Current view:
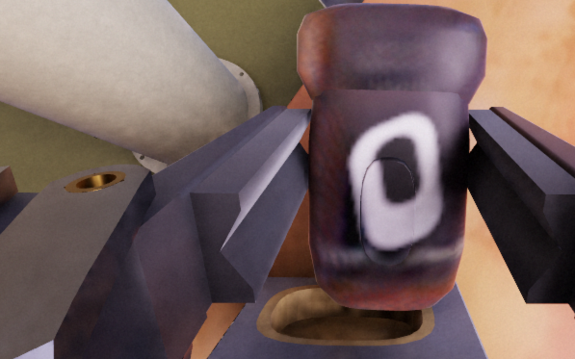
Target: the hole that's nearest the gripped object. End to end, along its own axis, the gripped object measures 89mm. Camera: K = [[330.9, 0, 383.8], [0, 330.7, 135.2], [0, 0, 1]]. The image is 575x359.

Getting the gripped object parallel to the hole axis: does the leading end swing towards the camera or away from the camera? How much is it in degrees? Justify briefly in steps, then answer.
If it were straight, the gripped object would be seen about 59° from end-on
It's seen about 58° from end-on
Its back end leans 59 - 58 = 1° towards the camera, so its leading end points away from the camera
=> Towards, 1 deg
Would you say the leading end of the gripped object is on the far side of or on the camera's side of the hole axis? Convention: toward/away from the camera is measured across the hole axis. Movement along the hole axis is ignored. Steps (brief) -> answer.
Leading end at x=384, y=297, hole at x=347, y=310
Gap along the axis ≈ 0.4 mm
Pushed straight in, it lands at x=384, y=298
Its miss has a component of 11.3 px away from the camera
Scale that way ≈ 1.89 px/mm
Offset = 11.3 / 1.89 = 6.0 mm
=> Far side
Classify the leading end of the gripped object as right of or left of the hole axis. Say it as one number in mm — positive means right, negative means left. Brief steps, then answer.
Leading end at x=384, y=297, hole at x=347, y=310
Gap along the axis ≈ 0.4 mm
Pushed straight in, it lands at x=384, y=298
Its miss has a component of 36.4 px right
Scale that way ≈ 3.2 px/mm
Offset = 36.4 / 3.2 = 11.4 mm
=> 11.4
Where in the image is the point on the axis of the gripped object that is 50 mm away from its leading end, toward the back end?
x=388, y=144
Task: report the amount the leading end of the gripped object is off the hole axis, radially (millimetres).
12.9 mm
